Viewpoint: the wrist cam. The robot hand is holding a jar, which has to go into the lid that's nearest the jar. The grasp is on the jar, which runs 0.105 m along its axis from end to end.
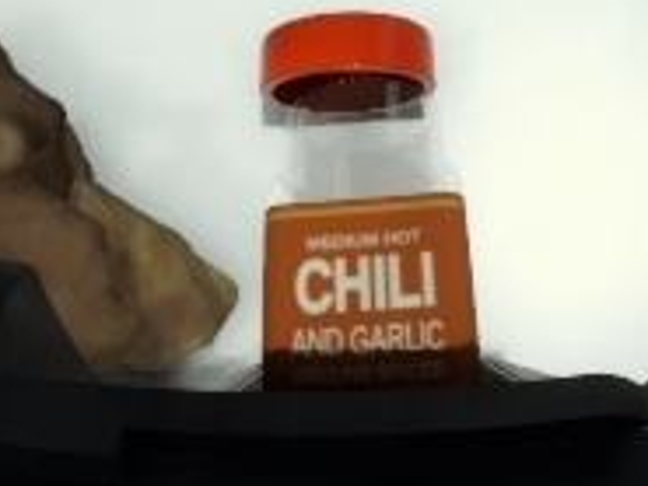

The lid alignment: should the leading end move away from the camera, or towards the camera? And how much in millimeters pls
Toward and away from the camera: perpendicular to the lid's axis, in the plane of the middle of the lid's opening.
Unclear from this view: probably between 4 mm towards and 11 mm away. A closer look or another angle would help.

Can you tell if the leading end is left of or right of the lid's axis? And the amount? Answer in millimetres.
4 mm right

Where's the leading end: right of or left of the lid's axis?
right

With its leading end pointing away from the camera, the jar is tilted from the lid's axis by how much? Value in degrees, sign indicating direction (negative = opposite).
17

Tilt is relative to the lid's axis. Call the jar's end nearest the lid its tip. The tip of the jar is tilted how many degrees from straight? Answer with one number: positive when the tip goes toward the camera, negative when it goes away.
-17°

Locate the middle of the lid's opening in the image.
(348, 92)

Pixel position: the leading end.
(364, 119)

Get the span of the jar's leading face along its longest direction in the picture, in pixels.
154

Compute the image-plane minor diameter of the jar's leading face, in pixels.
76

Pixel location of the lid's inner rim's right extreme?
(425, 89)

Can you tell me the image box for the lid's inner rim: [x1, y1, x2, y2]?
[270, 70, 425, 110]

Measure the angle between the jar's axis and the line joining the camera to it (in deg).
60

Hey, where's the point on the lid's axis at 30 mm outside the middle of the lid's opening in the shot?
(351, 212)

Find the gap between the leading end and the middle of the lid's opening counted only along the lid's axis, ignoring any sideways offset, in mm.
7

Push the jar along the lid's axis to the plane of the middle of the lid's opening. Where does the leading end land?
(363, 92)

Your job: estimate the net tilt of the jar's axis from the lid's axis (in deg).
17
